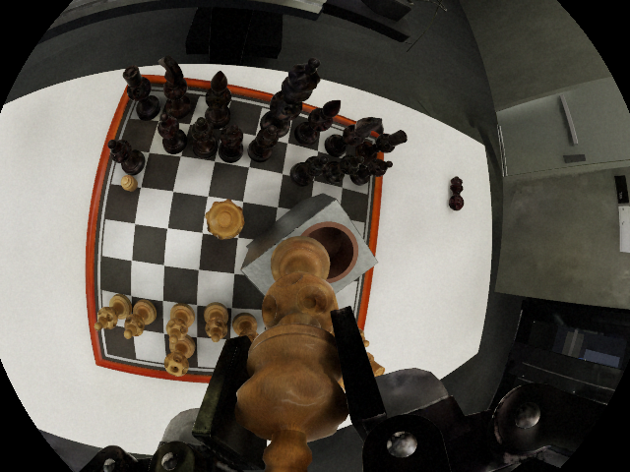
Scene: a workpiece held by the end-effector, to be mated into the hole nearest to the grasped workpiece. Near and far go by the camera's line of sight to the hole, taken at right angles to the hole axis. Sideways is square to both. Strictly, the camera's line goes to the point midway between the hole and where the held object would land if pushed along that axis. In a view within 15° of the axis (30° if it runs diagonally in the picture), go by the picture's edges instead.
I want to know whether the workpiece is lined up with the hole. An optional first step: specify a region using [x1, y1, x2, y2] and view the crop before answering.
[100, 152, 420, 472]
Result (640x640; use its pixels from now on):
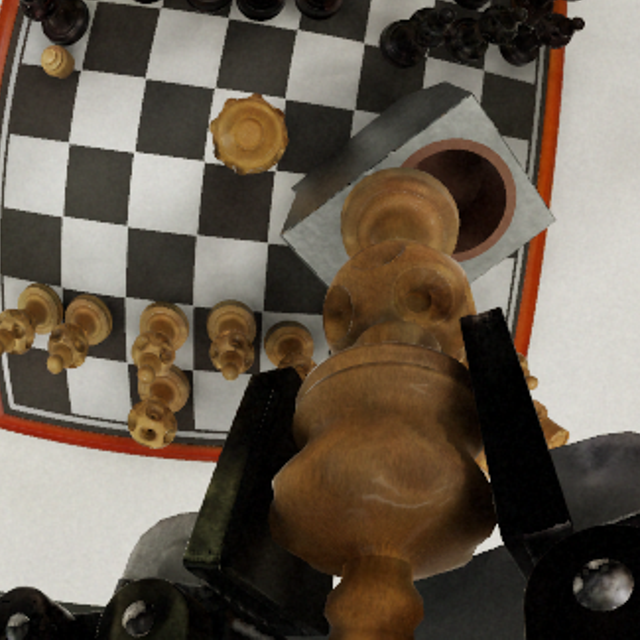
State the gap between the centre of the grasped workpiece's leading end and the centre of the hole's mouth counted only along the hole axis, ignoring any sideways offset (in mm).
27.0 mm
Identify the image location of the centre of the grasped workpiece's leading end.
(399, 222)
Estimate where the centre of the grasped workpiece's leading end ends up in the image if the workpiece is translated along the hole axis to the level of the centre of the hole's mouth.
(393, 194)
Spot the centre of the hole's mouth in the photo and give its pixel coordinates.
(453, 203)
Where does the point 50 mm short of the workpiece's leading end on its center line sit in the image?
(401, 312)
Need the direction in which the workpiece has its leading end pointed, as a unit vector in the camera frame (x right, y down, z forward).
[-0.07, -0.26, 0.96]
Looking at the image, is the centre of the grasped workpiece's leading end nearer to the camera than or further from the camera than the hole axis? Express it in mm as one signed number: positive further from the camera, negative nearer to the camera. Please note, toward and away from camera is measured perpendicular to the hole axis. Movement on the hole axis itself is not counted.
-12.3
